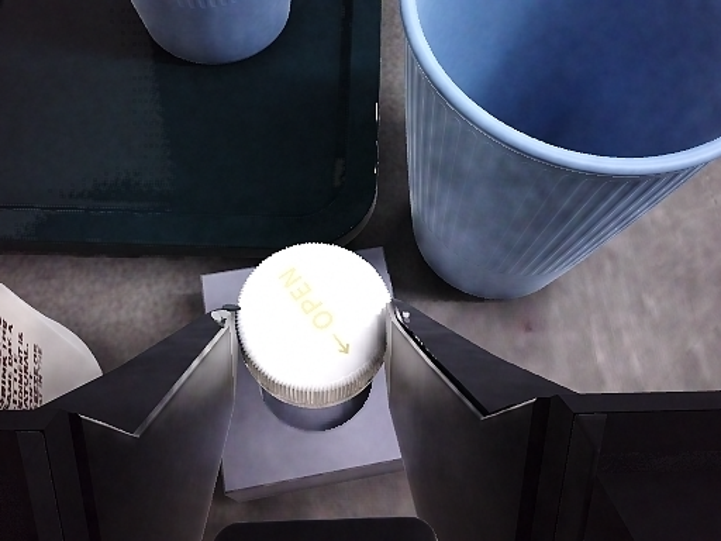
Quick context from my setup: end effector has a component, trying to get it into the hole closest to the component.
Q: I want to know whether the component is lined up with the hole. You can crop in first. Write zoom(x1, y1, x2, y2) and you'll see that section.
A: zoom(160, 210, 450, 500)
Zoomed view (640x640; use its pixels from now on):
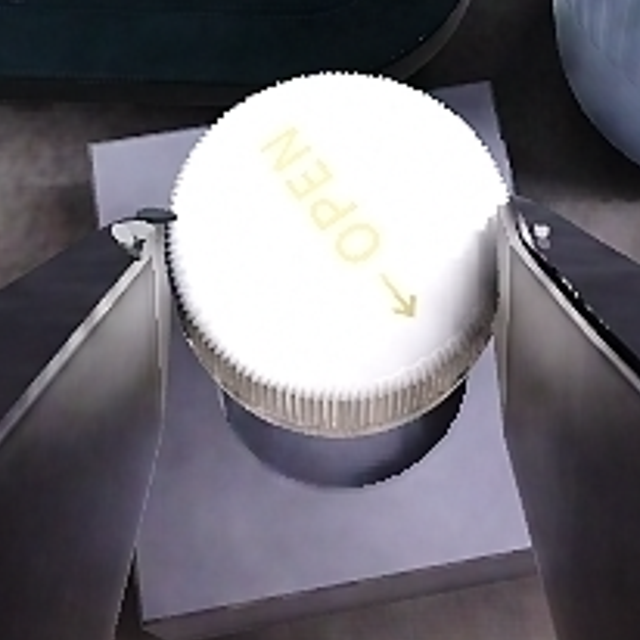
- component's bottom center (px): [341, 279]
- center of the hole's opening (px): [342, 359]
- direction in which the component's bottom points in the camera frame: [-0.05, 0.38, 0.92]
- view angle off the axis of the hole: 14°
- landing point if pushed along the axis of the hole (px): [352, 393]
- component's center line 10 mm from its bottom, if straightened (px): [337, 246]
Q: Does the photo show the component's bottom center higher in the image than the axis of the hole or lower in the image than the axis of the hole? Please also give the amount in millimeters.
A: 4.2 mm lower
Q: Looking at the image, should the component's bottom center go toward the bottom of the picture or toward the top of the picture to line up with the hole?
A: up
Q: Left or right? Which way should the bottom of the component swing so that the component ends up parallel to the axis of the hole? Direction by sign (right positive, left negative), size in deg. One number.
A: 1
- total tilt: 1°
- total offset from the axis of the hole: 4.4 mm
